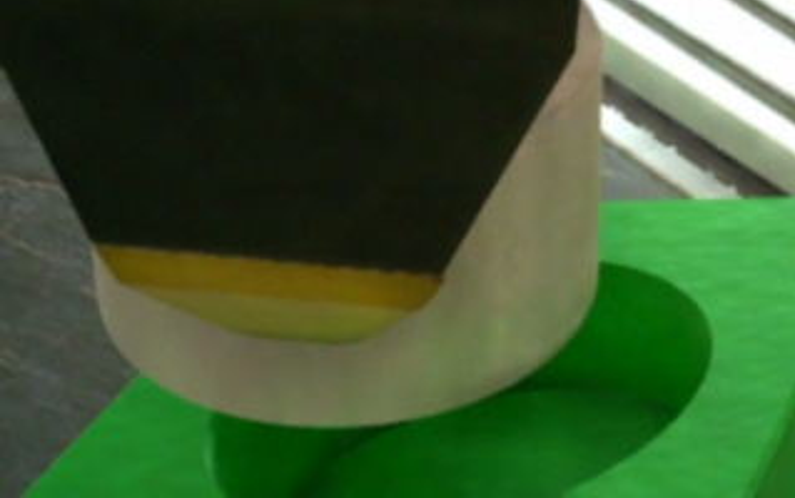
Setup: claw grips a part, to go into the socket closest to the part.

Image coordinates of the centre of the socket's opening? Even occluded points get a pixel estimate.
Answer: (458, 382)
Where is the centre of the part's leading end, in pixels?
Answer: (351, 272)
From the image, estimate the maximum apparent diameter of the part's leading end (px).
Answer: 500
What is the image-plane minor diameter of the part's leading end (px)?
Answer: 283
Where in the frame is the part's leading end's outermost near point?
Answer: (378, 426)
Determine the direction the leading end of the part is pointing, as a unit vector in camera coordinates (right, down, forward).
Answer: [-0.03, 0.86, 0.51]
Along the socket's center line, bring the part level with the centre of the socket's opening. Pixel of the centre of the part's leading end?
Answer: (371, 348)
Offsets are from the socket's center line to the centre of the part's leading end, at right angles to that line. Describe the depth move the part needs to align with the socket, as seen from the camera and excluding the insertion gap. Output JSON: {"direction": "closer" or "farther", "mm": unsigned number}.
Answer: {"direction": "closer", "mm": 15.7}
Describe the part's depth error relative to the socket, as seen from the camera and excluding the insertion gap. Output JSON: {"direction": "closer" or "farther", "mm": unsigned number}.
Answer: {"direction": "farther", "mm": 15.7}
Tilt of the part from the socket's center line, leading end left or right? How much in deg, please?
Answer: 10° left
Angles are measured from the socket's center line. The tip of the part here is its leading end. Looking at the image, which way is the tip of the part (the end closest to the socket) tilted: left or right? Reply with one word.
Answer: left
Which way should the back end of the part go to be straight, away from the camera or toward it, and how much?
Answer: Away from the camera, 10 degrees.
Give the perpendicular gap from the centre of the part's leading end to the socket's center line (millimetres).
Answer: 18.6
